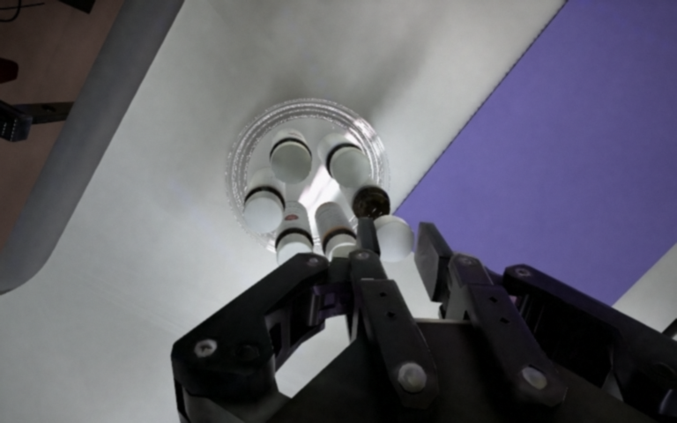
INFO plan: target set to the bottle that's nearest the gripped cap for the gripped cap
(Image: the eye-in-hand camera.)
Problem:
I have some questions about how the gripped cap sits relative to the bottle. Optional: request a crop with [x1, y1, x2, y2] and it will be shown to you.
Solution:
[320, 160, 420, 260]
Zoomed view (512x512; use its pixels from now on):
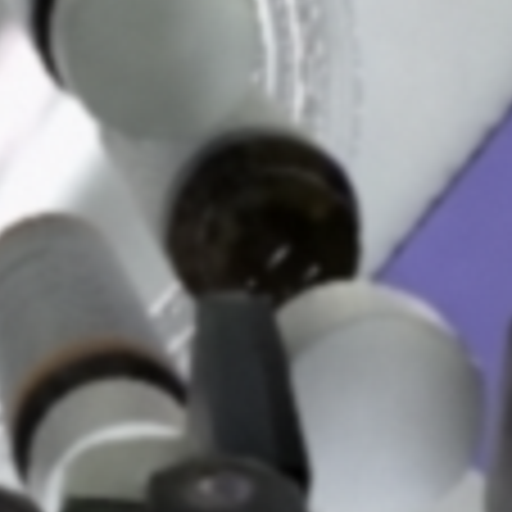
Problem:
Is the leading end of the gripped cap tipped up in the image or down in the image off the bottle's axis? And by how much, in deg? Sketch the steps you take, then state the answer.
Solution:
Leading end at (346, 378)
10 mm back along its center line: (370, 408)
If it were straight, that would be at (375, 417)
The difference has a component of 9.4 px up in the image
At about 9.55 px/mm, that's 9.4 / 9.55 = 1.0 mm
Its back end leans asin(1.0 / 10) = 6° that way, so its leading end points down in the image
=> down, 6°
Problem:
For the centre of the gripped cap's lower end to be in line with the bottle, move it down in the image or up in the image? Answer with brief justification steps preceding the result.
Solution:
Leading end at (346, 378), bottle at (284, 256)
Gap along the axis ≈ 27.0 mm
Pushed straight on, it lands at (280, 289)
Its miss has a component of 33.0 px down in the image
Scale that way ≈ 8.16 px/mm
Offset = 33.0 / 8.16 = 4.0 mm
=> up
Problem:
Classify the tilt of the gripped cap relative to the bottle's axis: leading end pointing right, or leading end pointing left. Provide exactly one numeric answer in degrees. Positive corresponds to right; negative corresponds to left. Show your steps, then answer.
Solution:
Leading end at (346, 378)
10 mm back along its center line: (370, 408)
If it were straight, that would be at (375, 417)
The difference has a component of 5.1 px left
At about 10.05 px/mm, that's 5.1 / 10.05 = 0.5 mm
Its back end leans asin(0.5 / 10) = 3° that way, so its leading end points right
=> +3
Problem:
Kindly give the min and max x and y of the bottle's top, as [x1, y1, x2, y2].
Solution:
[207, 180, 361, 330]
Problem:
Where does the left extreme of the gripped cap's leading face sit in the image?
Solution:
(245, 382)
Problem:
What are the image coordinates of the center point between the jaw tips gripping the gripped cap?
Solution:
(369, 394)
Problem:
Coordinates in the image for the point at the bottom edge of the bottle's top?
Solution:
(281, 330)
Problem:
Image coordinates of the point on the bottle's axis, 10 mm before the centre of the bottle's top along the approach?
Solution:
(307, 285)
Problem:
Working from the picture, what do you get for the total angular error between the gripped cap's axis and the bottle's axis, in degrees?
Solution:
6°
